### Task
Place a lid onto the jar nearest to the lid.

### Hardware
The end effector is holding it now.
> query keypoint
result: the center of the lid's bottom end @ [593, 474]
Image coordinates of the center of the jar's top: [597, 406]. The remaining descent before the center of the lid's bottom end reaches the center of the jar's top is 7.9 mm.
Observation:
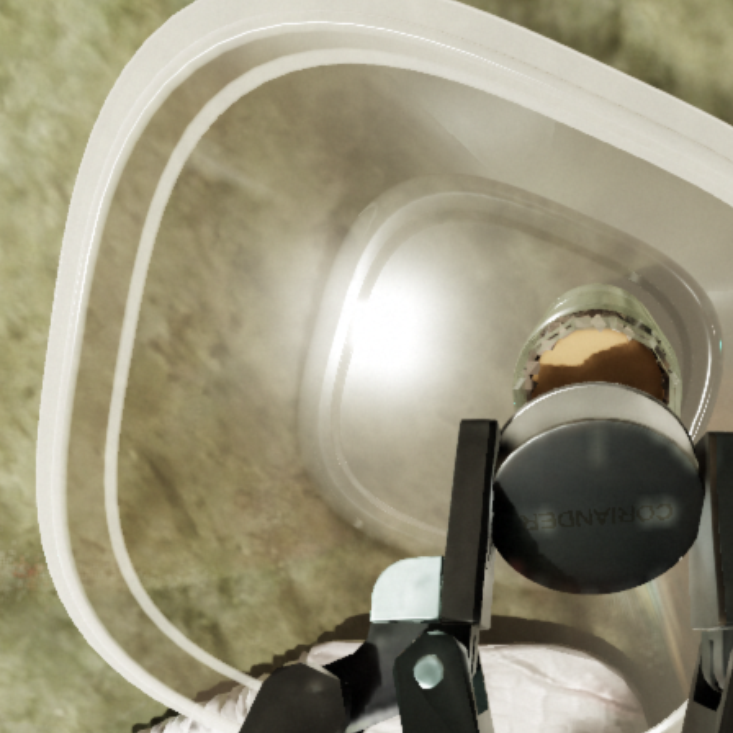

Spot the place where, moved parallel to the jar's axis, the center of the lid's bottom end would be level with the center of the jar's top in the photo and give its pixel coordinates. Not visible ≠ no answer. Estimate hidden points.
[593, 461]
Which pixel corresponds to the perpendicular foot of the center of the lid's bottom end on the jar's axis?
[597, 416]
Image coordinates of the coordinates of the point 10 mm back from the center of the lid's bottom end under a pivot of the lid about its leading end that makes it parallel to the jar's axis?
[593, 492]
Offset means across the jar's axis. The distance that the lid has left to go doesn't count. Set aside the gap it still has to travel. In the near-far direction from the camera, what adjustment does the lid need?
Move it nearer the camera.
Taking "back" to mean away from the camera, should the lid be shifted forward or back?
forward
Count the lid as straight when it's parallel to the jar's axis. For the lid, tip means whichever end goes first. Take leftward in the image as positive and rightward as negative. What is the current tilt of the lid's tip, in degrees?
3°
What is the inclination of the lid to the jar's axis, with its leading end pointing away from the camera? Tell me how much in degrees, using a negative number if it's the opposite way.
-12
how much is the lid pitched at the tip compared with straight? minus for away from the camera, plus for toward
+12°
